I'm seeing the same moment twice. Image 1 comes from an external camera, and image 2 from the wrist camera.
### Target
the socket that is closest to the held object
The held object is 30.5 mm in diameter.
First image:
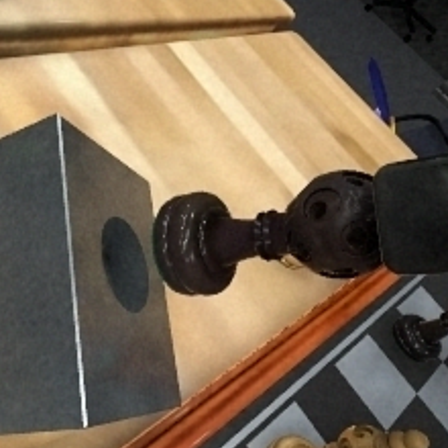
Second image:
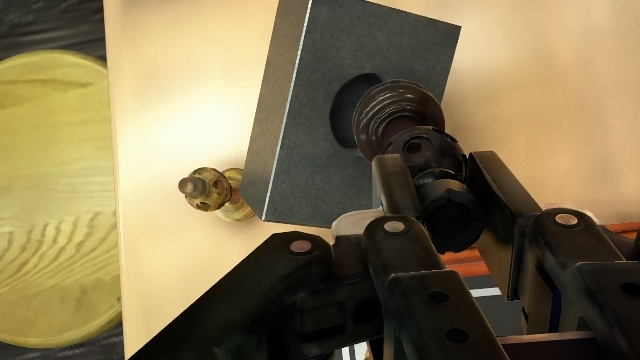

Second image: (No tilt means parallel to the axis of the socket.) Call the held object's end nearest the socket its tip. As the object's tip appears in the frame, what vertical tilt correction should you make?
Tip tilted down
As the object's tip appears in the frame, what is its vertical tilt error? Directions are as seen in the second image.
Tip tilted up
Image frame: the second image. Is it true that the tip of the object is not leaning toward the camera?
Yes
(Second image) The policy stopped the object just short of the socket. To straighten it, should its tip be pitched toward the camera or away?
Its tip should be pitched toward the camera.
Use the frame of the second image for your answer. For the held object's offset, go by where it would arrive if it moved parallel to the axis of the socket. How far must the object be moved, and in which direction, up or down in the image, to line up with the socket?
1.8 mm down
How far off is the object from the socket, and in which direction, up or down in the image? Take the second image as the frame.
1.8 mm up
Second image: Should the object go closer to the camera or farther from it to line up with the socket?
Closer
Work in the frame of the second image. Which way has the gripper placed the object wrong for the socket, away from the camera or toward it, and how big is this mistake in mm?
Away from the camera, 0.9 mm.
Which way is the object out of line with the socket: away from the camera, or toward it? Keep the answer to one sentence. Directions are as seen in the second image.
It is out of line away from the camera.
